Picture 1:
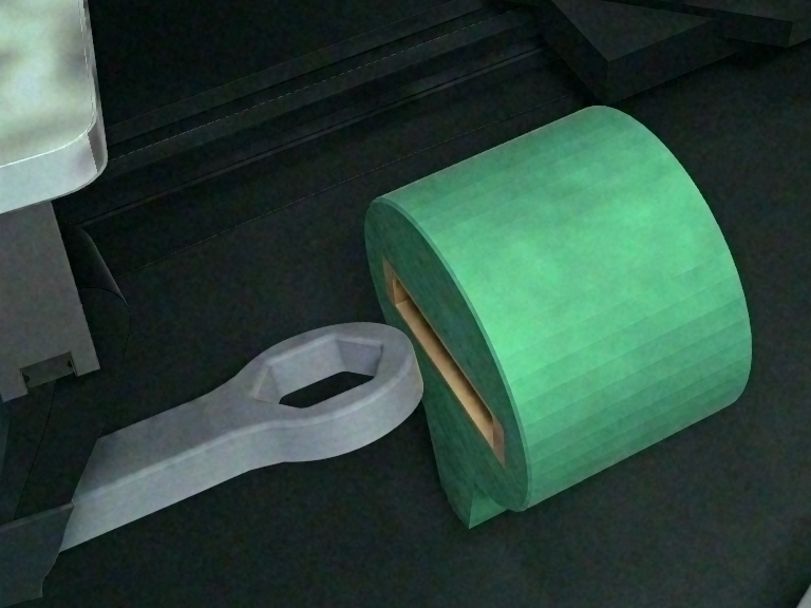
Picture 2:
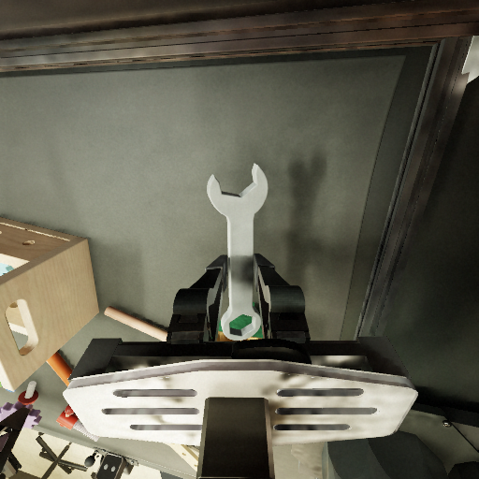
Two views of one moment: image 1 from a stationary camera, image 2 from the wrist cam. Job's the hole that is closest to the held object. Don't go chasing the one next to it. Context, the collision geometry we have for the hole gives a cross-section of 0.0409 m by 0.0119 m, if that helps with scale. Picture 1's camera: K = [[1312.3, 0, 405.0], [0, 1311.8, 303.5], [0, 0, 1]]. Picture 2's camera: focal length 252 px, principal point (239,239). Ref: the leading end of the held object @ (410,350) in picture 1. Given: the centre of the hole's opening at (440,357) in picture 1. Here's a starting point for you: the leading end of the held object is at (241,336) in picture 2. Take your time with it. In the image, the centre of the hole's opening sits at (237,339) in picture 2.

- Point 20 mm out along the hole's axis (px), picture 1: (350,399)
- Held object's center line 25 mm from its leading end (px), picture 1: (295,400)
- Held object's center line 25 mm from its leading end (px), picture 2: (241,317)
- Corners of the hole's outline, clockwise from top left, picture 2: (219,332), (258,338), (256,347), (215,340)
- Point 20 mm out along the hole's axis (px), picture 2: (236,324)
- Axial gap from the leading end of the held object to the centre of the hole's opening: 4.3 mm
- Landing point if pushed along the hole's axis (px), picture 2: (241,340)
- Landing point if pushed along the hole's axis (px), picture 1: (429,341)

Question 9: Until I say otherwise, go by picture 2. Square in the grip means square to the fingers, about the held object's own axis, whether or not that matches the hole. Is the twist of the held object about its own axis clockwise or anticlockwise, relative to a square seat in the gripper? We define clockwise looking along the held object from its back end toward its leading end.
Anticlockwise

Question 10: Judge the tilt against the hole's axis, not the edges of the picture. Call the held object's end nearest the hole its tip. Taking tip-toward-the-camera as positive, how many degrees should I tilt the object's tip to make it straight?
2 degrees

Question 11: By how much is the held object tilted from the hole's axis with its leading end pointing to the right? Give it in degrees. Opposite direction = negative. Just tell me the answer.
-1

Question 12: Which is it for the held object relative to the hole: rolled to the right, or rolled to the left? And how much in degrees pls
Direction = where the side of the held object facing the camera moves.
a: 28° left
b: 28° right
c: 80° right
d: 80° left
b

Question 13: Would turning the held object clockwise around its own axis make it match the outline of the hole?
Yes

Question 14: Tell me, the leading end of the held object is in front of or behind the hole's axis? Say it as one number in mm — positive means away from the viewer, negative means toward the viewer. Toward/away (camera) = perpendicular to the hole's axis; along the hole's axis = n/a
-0.9

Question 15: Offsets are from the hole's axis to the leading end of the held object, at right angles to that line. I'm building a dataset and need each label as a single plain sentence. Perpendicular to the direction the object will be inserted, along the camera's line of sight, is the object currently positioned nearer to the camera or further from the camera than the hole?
It is positioned nearer to the camera.
